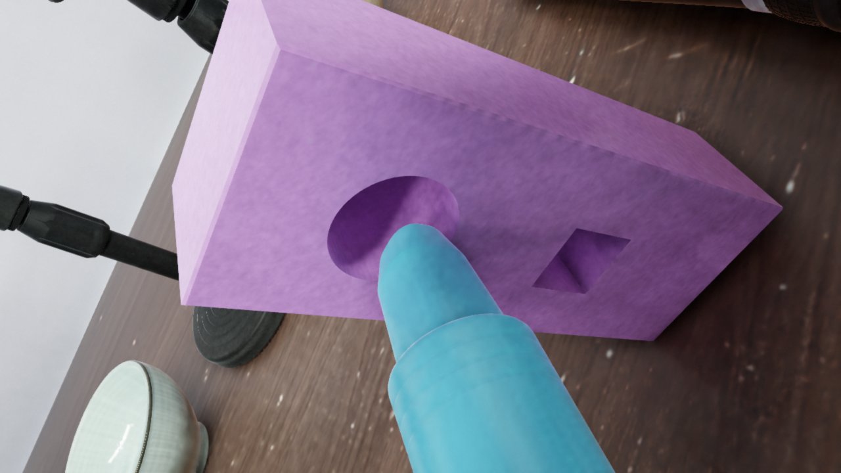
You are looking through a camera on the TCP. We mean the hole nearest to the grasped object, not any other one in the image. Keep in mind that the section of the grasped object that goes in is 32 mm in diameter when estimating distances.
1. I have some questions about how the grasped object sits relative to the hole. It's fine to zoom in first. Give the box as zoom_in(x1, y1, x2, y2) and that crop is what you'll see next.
zoom_in(170, 0, 630, 460)
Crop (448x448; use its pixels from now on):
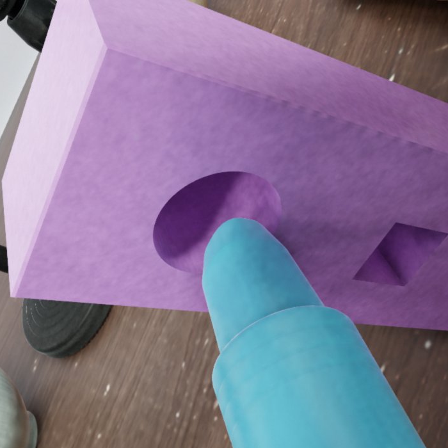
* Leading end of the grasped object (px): (233, 241)
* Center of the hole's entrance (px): (219, 225)
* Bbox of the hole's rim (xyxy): [153, 171, 281, 272]
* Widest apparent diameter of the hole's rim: 134 px
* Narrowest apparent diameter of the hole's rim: 94 px
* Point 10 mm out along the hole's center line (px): (231, 253)
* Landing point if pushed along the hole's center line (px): (231, 238)
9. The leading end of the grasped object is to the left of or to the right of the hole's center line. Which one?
Right
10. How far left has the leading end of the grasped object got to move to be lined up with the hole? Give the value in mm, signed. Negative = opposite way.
2
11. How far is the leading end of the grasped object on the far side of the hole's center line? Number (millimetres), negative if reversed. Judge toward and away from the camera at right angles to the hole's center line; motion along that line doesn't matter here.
6
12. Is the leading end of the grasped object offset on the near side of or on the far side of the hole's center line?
Far side
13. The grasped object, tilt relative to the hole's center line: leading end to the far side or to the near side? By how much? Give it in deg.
Far side, 1°
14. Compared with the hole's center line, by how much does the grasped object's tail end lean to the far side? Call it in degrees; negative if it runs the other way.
-1
